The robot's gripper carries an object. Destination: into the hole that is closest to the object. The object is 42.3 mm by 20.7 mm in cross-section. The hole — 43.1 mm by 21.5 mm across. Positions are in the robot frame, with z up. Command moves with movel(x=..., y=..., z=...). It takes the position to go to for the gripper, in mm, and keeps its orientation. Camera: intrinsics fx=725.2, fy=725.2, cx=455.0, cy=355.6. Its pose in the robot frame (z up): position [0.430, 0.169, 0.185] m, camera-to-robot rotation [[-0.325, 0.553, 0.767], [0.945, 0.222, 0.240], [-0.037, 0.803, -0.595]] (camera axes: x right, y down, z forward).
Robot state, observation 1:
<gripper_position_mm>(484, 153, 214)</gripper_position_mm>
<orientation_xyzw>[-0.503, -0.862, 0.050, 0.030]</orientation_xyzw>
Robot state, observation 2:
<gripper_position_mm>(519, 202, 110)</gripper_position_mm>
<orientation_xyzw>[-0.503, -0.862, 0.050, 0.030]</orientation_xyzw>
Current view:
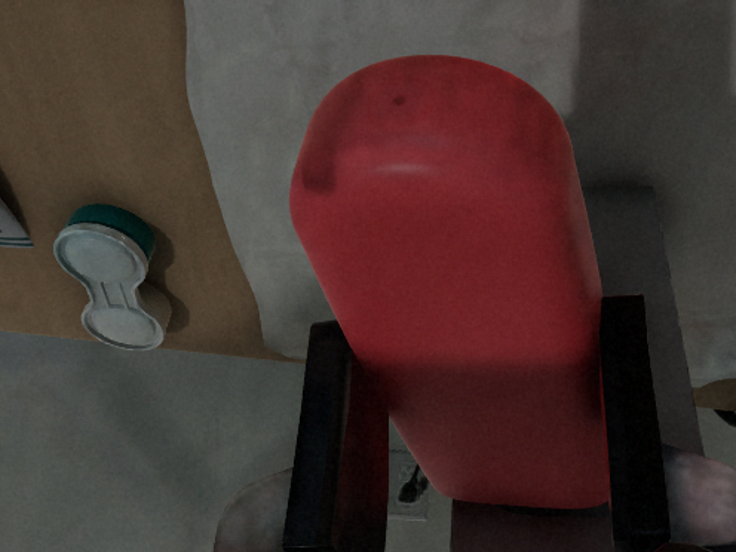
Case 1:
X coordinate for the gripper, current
519

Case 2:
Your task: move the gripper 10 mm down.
movel(x=519, y=202, z=100)

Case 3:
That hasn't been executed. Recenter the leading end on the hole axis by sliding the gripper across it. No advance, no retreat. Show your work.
Now at (519, 202, 110)
Move by (-5, 13, -1)
x: 519 - 5 = 514
y: 202 + 13 = 215
z: 110 - 1 = 109
=> movel(x=514, y=215, z=109)

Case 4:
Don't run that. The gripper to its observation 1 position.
movel(x=484, y=153, z=214)
